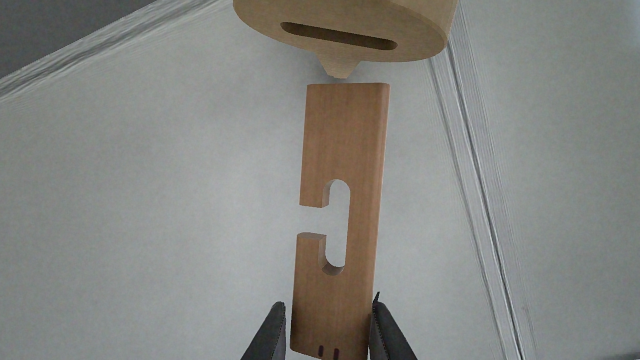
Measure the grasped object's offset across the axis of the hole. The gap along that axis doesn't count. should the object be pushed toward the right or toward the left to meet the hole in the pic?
toward the left

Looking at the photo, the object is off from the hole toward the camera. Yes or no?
No

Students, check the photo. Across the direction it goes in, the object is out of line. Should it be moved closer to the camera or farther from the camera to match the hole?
Closer

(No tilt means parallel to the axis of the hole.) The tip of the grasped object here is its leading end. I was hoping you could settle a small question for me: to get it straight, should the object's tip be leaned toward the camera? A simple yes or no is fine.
Yes

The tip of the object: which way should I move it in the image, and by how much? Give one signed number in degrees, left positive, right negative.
-6°

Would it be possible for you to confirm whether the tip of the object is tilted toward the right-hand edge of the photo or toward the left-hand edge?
It is tilted toward the left-hand edge.
